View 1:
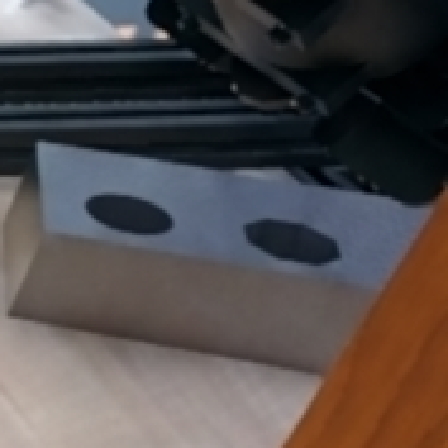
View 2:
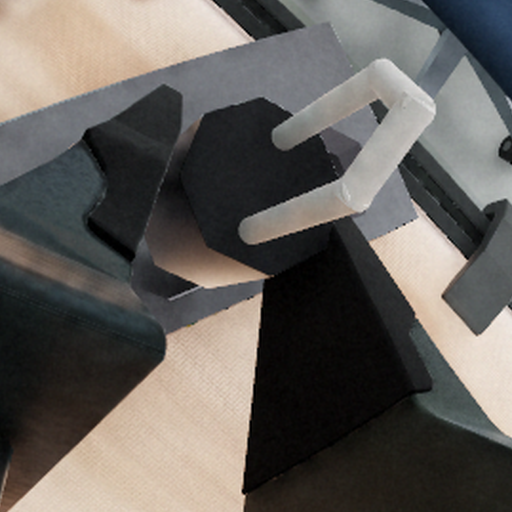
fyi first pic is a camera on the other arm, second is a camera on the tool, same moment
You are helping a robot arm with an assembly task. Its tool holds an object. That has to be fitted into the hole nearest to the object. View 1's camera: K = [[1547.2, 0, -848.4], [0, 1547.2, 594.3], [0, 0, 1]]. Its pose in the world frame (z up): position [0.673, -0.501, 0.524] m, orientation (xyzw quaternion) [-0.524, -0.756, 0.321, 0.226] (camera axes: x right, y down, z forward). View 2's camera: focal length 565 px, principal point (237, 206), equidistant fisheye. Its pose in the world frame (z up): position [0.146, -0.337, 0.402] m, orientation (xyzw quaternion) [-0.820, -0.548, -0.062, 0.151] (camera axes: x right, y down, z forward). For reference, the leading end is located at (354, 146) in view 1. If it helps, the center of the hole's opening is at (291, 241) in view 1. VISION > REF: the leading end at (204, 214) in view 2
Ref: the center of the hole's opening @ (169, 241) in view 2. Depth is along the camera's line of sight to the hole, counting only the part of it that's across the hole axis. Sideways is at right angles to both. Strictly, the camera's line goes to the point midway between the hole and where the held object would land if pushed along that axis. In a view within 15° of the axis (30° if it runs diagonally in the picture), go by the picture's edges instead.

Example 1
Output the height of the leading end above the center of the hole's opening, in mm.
33.1

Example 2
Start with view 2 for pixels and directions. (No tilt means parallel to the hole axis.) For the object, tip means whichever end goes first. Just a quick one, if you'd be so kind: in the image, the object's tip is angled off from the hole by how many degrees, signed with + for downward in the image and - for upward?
+1.5°

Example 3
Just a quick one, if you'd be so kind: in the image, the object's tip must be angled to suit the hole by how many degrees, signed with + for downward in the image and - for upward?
-1.5°

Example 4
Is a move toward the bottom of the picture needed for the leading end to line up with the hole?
Yes

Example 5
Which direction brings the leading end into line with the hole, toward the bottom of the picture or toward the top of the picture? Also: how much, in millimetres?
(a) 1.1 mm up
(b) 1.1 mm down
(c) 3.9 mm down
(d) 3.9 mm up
b

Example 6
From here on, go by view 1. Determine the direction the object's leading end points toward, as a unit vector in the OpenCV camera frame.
[-0.14, 0.65, 0.75]

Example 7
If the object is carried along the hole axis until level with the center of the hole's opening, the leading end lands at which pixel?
(298, 242)

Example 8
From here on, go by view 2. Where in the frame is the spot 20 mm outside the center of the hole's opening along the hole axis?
(183, 229)

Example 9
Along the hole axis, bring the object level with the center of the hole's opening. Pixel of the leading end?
(176, 236)

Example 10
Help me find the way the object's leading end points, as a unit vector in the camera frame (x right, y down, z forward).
[-0.42, 0.20, 0.89]

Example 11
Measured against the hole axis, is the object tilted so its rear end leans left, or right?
Right

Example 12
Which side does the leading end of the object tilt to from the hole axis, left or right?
Left

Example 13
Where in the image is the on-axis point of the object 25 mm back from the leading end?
(264, 184)
